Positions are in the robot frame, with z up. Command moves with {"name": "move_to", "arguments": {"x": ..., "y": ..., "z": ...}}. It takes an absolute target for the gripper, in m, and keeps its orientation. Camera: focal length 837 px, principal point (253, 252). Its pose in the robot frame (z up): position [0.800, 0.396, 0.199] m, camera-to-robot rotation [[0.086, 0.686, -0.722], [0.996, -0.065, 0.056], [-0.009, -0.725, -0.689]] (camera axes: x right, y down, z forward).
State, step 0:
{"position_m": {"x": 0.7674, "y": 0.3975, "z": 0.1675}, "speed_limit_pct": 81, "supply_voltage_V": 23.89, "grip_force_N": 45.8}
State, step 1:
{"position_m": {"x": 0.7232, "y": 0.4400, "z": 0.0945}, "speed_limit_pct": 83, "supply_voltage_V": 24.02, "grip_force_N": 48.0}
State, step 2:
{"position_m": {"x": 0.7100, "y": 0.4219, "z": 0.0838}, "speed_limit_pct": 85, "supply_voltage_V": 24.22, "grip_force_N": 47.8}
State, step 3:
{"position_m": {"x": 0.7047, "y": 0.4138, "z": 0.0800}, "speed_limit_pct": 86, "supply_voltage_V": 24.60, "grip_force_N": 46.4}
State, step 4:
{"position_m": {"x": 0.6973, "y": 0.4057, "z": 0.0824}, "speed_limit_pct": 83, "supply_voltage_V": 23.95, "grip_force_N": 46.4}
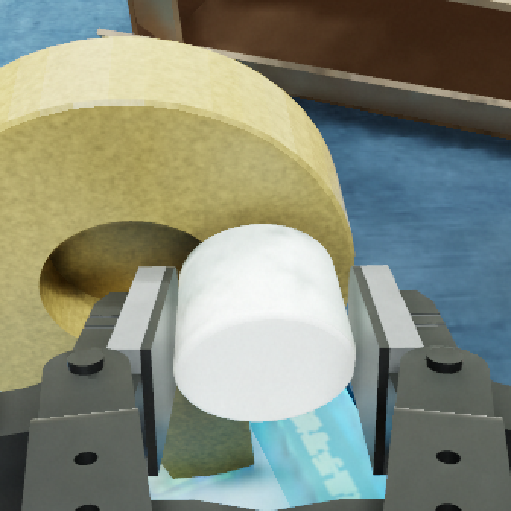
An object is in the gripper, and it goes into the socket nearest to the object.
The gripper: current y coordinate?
0.4057

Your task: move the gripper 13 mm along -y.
{"name": "move_to", "arguments": {"x": 0.6973, "y": 0.3927, "z": 0.0824}}

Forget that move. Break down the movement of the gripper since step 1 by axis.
{"x": -0.0259, "y": -0.0343, "z": -0.0121}

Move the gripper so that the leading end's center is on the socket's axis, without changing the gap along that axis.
{"name": "move_to", "arguments": {"x": 0.6973, "y": 0.3807, "z": 0.0778}}

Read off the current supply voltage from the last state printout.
23.95 V
